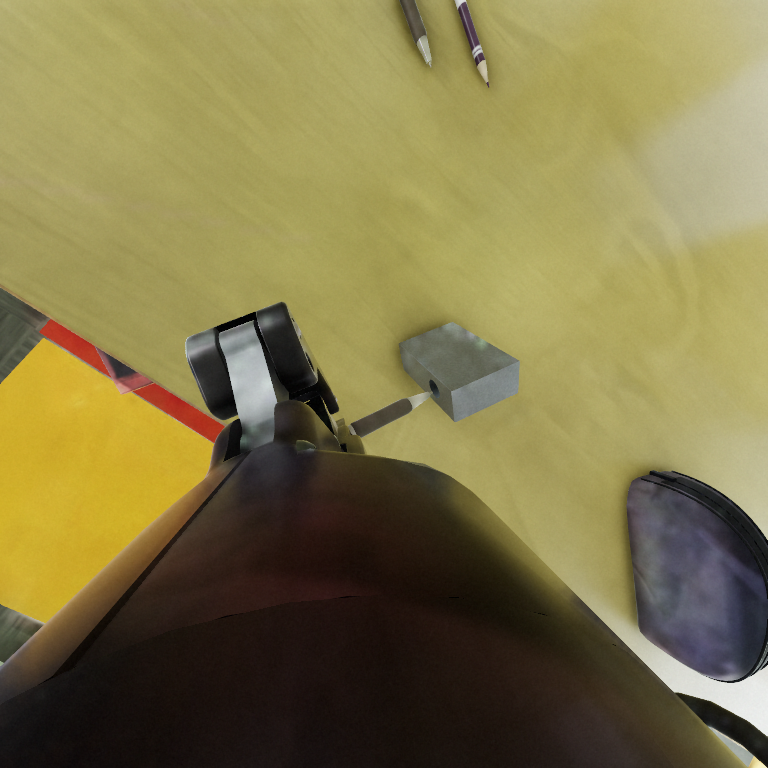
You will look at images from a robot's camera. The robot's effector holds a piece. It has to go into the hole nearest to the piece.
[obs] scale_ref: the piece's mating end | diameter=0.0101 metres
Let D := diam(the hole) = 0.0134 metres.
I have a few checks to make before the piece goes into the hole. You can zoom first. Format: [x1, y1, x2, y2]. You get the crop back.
[370, 340, 470, 440]
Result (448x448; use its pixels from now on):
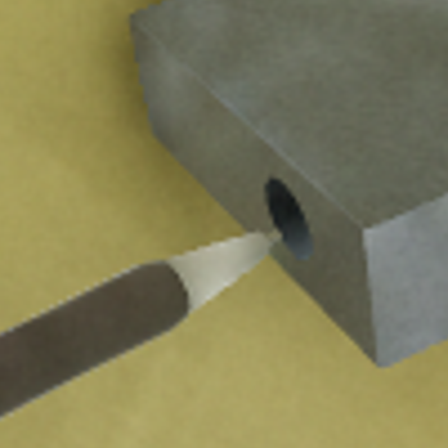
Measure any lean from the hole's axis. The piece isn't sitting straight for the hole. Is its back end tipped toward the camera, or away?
Toward
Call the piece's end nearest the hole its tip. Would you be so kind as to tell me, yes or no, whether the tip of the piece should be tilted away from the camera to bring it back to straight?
No
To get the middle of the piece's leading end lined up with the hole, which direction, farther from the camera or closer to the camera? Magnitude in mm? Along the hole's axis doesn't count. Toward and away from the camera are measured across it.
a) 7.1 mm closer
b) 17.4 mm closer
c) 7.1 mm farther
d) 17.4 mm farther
c
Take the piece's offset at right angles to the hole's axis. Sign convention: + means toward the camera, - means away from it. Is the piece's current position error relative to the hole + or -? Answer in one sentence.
The error is +.
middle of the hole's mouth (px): (288, 219)
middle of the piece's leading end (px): (279, 234)
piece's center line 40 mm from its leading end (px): (39, 355)
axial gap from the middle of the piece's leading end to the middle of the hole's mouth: 4.7 mm
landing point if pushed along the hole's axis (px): (308, 222)
